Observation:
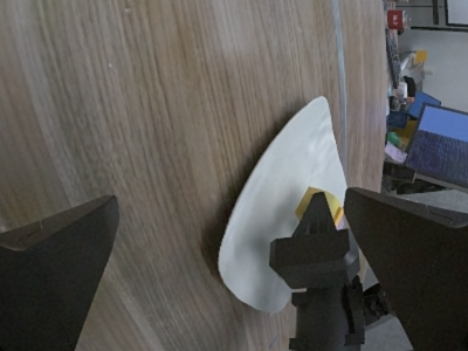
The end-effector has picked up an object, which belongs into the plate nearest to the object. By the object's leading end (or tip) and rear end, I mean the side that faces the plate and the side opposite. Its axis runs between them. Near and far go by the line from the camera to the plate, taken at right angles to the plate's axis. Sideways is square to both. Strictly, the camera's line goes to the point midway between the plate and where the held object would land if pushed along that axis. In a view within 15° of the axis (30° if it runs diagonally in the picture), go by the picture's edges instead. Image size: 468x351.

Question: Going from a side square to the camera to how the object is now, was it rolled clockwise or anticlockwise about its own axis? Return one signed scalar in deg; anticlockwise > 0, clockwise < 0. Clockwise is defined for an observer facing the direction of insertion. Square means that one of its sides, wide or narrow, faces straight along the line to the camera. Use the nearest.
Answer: -22

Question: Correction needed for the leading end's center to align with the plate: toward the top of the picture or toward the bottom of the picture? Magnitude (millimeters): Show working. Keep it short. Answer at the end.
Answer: Leading end at (308, 214), plate at (295, 215)
Gap along the axis ≈ 10.4 mm
Pushed straight in, it lands at (299, 211)
Its miss has a component of 5.3 px toward the top of the picture
Scale that way ≈ 0.93 px/mm
Offset = 5.3 / 0.93 = 5.7 mm
=> 5.7 mm down

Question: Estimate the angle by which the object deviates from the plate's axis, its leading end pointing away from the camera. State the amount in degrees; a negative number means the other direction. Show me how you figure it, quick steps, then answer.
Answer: If it were straight, the object would be seen about 67° from end-on
It's seen about 68° from end-on
Its rear end leans 68 - 67 = 1° further from the camera, so its leading end points nearer to the camera
=> -1

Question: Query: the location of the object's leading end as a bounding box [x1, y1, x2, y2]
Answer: [294, 186, 319, 238]

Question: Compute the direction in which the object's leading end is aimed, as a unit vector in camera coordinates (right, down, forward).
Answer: [-0.71, -0.12, 0.70]

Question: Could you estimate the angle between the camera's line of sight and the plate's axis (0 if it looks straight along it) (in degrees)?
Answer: 65

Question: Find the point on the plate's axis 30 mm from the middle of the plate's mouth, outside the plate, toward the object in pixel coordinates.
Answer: (320, 224)

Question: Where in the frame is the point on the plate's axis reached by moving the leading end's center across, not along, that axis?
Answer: (304, 218)
